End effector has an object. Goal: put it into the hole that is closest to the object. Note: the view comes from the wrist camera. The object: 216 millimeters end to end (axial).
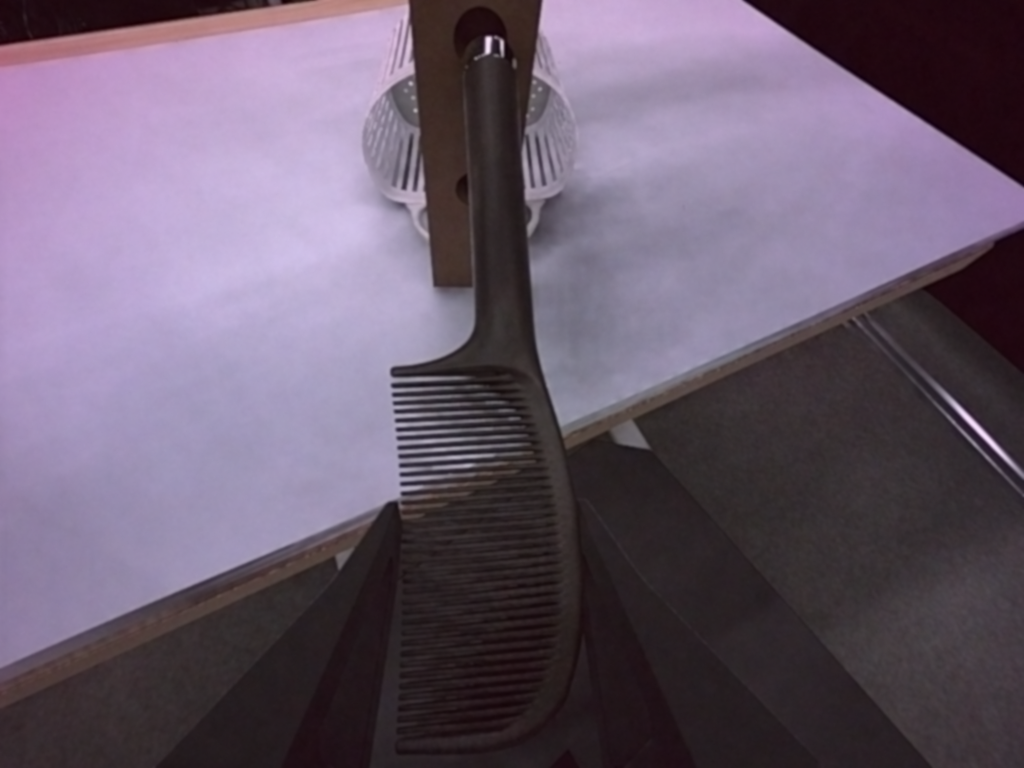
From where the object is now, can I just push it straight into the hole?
Not yet. Tilt the object's tail end 16.2° towards the camera, pivoting on its leading end. Shift the object 2.4 mm left. Then slide it straight in.
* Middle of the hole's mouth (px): (480, 41)
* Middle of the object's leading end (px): (488, 58)
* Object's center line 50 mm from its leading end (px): (497, 184)
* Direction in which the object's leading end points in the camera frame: [-0.06, -0.98, 0.19]
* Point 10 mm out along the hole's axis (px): (481, 55)
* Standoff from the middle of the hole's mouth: 13.7 mm
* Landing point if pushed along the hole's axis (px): (487, 38)
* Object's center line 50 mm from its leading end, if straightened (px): (496, 148)
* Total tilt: 16.2°
